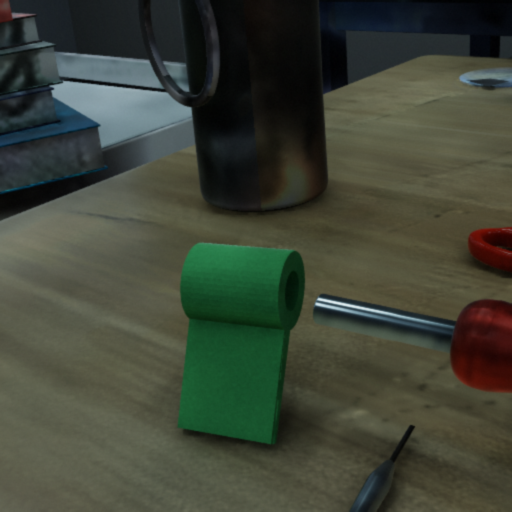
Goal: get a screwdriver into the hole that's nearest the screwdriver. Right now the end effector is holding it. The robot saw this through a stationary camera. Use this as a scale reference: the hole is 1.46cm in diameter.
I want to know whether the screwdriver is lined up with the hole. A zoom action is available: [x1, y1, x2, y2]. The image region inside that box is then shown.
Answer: [230, 160, 420, 350]
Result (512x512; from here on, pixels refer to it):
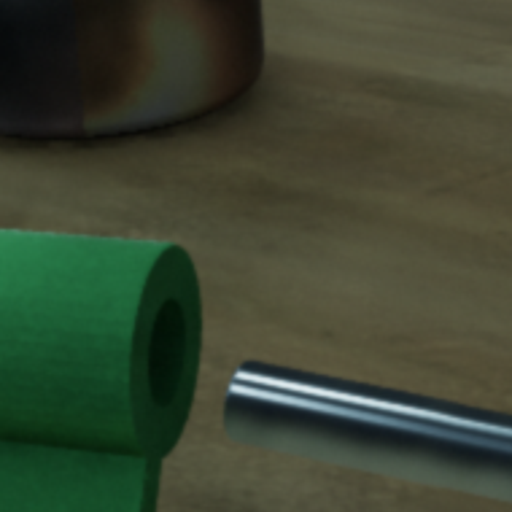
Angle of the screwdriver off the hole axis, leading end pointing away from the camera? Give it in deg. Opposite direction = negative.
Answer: 5
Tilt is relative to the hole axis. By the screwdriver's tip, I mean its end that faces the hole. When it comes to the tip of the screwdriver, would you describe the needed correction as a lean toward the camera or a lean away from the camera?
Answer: Toward
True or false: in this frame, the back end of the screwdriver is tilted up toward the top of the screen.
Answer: False
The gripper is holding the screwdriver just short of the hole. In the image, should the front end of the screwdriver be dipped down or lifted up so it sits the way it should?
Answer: down
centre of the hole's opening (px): (167, 352)
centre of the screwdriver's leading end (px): (239, 400)
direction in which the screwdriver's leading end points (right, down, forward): [-0.87, -0.16, 0.46]
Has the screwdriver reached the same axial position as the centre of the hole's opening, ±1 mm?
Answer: no
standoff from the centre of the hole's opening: 10.4 mm
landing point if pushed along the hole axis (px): (164, 392)
